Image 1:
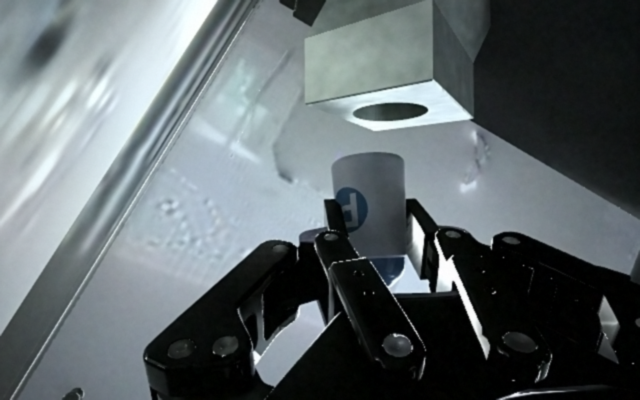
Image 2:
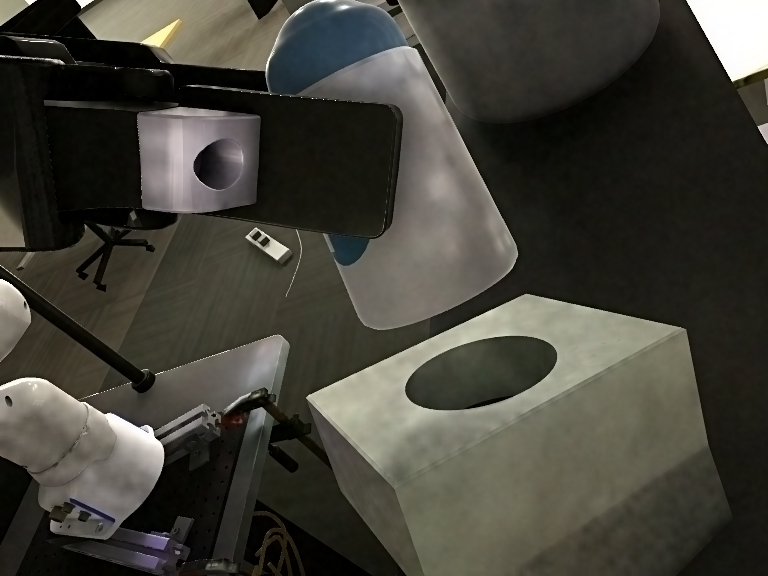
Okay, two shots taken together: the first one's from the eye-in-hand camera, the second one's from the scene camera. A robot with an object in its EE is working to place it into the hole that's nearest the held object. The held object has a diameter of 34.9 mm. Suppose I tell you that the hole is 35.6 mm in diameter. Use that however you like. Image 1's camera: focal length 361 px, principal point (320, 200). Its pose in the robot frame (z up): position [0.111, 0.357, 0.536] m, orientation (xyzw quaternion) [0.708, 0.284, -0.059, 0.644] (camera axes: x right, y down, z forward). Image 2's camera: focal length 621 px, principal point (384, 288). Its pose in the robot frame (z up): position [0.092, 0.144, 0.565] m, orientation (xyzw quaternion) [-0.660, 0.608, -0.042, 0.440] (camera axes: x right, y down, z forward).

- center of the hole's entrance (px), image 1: (389, 112)
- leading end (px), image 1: (367, 161)
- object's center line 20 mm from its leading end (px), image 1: (369, 202)
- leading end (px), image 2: (441, 293)
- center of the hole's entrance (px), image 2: (479, 369)
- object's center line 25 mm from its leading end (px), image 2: (389, 181)
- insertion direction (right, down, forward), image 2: [0.30, 0.92, 0.25]
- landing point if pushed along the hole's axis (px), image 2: (471, 393)
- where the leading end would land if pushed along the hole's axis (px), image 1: (366, 112)
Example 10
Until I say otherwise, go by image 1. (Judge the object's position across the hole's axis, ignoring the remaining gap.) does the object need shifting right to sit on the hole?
yes
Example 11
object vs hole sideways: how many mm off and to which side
11 mm, left
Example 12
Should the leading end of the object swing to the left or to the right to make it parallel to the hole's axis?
right
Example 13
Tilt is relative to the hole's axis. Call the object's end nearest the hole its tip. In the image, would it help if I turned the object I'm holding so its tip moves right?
Yes
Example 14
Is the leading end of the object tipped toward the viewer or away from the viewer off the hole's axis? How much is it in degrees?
away, 8°
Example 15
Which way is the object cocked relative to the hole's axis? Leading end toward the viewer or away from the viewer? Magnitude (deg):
away, 8°
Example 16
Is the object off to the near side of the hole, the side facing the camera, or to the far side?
near
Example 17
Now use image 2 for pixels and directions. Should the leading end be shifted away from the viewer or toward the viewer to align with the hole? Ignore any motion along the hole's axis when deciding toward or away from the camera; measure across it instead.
away
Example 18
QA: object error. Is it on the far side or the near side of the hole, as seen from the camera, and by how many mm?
Near side, 11 mm
